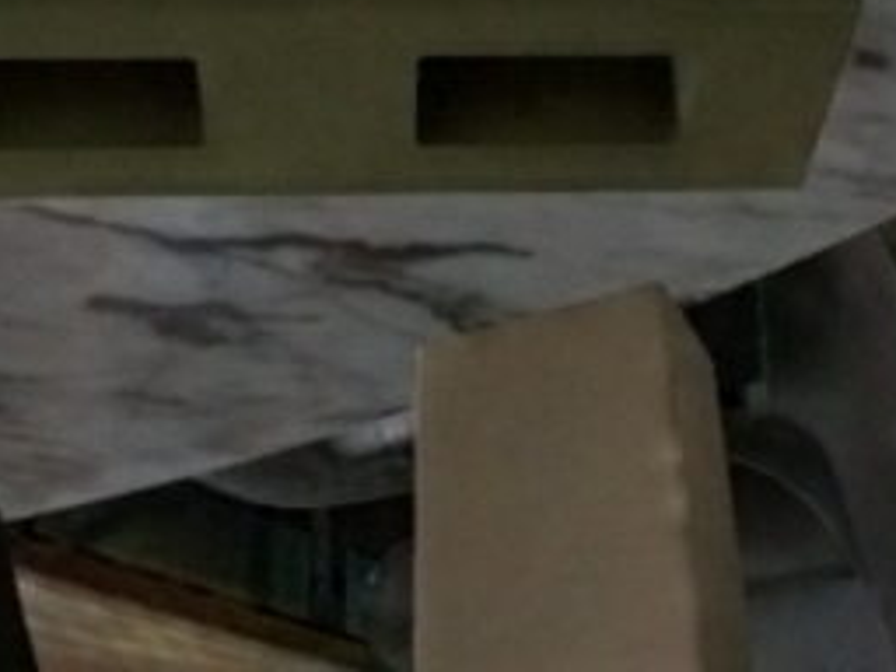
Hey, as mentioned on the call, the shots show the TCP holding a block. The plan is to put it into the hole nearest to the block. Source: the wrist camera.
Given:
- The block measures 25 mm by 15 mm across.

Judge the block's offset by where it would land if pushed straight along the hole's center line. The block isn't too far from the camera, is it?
Yes, it is.
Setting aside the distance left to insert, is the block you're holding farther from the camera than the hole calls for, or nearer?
Farther
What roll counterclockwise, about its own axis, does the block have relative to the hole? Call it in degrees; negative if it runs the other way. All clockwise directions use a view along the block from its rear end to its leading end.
25
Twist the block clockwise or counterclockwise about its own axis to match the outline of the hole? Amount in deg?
clockwise, 25°
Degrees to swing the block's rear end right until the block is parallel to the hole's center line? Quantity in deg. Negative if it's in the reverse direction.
0
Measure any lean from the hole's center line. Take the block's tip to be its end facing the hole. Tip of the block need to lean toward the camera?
Yes
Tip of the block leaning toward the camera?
No
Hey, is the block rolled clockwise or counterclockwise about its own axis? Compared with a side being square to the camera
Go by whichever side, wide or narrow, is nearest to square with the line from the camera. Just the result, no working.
counterclockwise
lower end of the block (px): (565, 351)
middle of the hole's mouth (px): (554, 101)
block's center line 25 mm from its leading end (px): (582, 614)
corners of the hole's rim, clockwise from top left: (417, 56), (703, 54), (682, 143), (415, 145)
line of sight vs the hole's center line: 60°
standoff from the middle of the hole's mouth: 18.3 mm
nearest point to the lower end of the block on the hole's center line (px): (566, 282)
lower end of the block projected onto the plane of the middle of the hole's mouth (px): (554, 175)
